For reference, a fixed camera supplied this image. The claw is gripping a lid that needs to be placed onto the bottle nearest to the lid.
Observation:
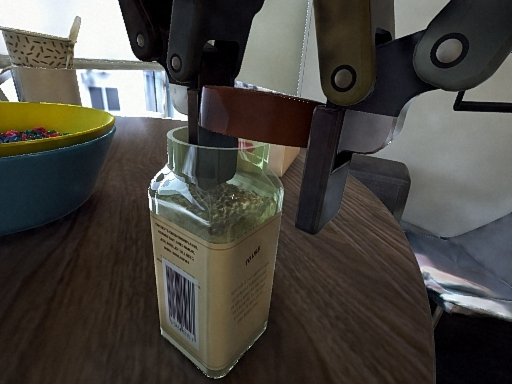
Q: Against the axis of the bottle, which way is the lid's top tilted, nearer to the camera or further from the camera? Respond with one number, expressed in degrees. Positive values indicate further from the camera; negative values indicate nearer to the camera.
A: 6.1
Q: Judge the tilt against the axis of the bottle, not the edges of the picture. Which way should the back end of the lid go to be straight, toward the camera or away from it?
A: Toward the camera, by 6.1°.
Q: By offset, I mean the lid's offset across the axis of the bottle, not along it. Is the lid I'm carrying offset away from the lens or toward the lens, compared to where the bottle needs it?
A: It's offset toward the lens.
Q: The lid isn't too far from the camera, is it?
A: No, it isn't.
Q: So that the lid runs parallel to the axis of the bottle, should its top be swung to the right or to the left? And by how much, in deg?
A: Left, 4.7°
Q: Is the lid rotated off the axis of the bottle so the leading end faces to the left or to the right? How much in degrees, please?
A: Left, 4.7°
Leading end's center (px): [265, 134]
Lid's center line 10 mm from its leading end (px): [270, 103]
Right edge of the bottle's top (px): [271, 138]
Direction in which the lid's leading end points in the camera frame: [-0.15, 0.94, 0.30]
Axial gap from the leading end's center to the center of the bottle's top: 4.2 mm
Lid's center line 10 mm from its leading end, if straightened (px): [268, 103]
